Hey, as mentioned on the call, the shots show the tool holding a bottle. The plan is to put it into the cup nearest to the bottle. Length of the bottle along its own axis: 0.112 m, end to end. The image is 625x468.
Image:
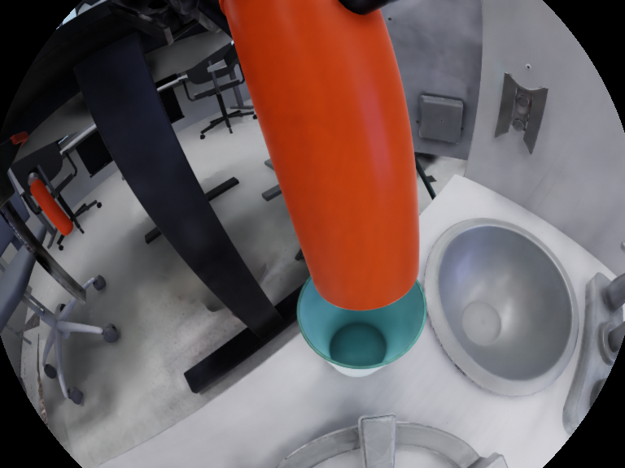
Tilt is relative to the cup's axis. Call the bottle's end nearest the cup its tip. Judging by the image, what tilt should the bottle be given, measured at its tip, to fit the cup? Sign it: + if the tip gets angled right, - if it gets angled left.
-9°

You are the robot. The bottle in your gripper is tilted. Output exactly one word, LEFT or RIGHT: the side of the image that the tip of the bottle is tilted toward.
RIGHT

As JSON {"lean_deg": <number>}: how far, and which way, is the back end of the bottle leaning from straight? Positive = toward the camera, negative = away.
{"lean_deg": -13}

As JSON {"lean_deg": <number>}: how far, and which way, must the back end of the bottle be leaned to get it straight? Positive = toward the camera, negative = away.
{"lean_deg": 13}

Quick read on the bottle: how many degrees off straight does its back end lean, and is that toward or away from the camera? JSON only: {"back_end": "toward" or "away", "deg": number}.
{"back_end": "away", "deg": 13}

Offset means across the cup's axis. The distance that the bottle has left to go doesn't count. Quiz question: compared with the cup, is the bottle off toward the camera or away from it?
Away from it

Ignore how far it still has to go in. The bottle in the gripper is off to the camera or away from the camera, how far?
Away from the camera, 5.6 mm.
